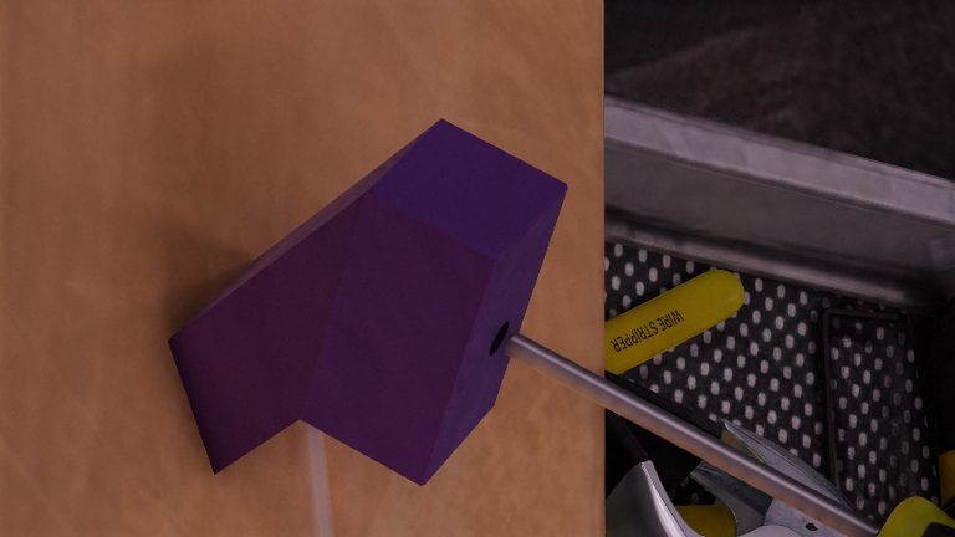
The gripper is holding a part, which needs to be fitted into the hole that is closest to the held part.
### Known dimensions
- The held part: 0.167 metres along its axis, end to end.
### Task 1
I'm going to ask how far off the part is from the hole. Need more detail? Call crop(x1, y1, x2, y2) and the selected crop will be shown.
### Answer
crop(460, 220, 680, 440)
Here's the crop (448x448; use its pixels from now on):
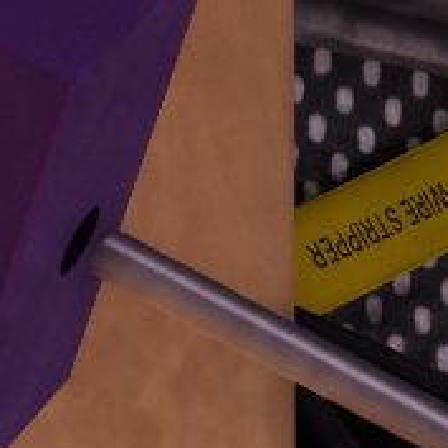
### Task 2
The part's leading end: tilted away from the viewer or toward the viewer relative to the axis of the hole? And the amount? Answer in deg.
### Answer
away, 1°
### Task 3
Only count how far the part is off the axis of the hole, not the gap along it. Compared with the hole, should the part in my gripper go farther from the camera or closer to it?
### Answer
It should go farther from the camera.
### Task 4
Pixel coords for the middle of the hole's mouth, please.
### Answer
(79,240)
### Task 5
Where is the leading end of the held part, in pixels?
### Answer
(96,246)
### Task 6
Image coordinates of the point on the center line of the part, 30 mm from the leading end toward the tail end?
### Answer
(381,396)
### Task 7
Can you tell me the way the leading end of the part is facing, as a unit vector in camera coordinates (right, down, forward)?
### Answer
[-0.86, -0.45, 0.24]
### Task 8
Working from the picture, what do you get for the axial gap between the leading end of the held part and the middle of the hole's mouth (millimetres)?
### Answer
3.0 mm
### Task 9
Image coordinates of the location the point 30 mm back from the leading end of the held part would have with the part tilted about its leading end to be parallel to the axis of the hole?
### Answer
(381,399)
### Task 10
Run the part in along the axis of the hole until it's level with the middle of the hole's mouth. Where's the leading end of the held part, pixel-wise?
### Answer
(67,231)
